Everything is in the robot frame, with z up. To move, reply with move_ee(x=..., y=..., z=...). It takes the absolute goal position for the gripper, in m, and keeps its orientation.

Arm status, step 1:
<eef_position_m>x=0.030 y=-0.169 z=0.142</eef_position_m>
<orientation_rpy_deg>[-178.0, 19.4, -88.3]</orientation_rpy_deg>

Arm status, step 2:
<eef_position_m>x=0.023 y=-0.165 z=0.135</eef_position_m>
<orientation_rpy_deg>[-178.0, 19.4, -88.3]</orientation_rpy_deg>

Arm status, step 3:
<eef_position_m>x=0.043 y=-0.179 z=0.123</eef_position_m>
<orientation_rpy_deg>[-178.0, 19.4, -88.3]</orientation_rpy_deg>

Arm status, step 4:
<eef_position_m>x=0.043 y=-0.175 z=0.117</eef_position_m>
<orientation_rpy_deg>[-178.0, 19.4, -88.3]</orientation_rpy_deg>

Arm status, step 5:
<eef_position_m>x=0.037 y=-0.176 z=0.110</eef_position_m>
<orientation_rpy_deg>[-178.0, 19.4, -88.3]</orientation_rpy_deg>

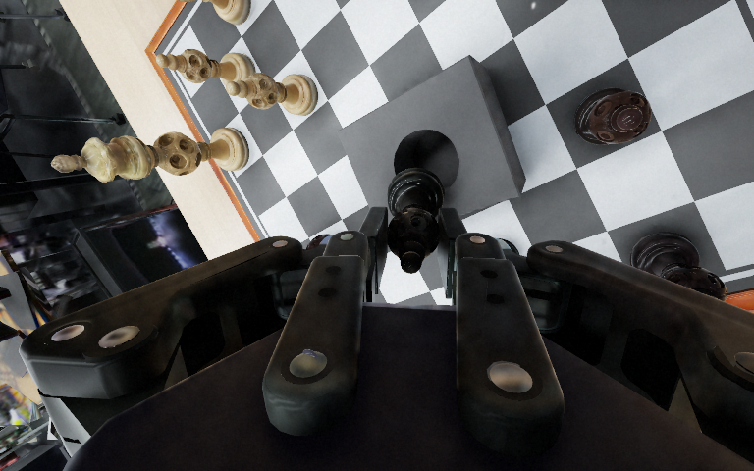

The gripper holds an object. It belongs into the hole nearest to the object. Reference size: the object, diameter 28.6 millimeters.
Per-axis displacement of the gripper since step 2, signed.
x=0.014 y=-0.011 z=-0.025
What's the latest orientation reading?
[-178.0, 19.4, -88.3]
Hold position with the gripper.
move_ee(x=0.037, y=-0.176, z=0.110)
